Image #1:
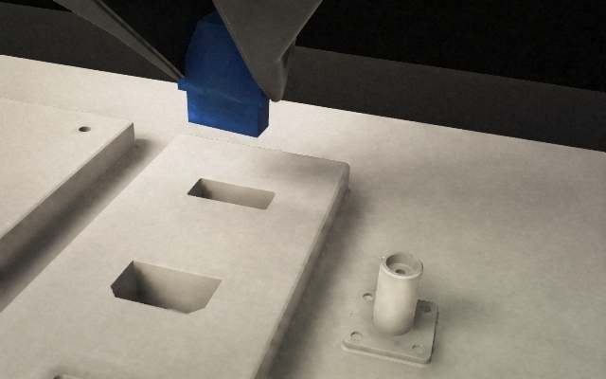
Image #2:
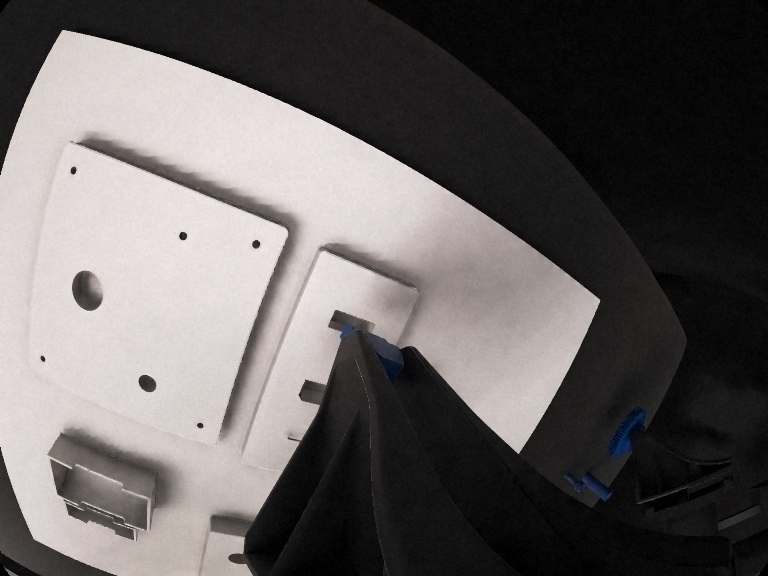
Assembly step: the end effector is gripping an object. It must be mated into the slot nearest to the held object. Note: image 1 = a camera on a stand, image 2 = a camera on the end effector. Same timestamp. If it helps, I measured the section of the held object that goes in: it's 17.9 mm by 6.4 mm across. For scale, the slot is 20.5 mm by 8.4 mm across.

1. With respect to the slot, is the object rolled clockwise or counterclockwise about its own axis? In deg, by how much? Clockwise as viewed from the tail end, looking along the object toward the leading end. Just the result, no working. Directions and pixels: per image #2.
clockwise, 5°
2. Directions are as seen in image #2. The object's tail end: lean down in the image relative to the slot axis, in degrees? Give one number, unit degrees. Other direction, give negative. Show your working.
Leading end at (362, 338)
10 mm back along its center line: (370, 349)
If it were straight, that would be at (370, 348)
The difference has a component of 1.0 px down in the image
At about 2.49 px/mm, that's 1.0 / 2.49 = 0.4 mm
Its tail end leans asin(0.4 / 10) = 2° that way, so its leading end points up in the image
So: 2
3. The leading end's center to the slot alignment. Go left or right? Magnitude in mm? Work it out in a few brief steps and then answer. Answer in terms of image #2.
Leading end at (362, 338), slot at (352, 325)
Gap along the axis ≈ 18.1 mm
Pushed straight in, it lands at (351, 322)
Its miss has a component of 1.1 px left
Scale that way ≈ 2.23 px/mm
Offset = 1.1 / 2.23 = 0.5 mm
So: right, 0.5 mm
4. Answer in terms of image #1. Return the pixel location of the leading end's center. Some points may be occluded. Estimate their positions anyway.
(228, 124)
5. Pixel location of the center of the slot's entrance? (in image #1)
(232, 193)
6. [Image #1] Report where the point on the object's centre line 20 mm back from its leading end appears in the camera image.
(227, 42)
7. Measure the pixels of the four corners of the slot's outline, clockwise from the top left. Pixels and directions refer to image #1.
(200, 177), (276, 191), (266, 209), (186, 194)
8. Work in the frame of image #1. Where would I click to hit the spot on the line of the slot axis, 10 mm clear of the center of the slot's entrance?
(231, 157)
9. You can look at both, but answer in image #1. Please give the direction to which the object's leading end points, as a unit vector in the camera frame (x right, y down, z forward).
[-0.05, 0.83, 0.56]
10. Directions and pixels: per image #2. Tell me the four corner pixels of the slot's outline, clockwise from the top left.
(335, 309), (376, 323), (368, 340), (327, 326)
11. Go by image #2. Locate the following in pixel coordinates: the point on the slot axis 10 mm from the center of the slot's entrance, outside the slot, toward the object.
(358, 333)
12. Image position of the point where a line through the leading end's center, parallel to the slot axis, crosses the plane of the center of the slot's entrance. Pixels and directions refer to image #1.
(229, 189)
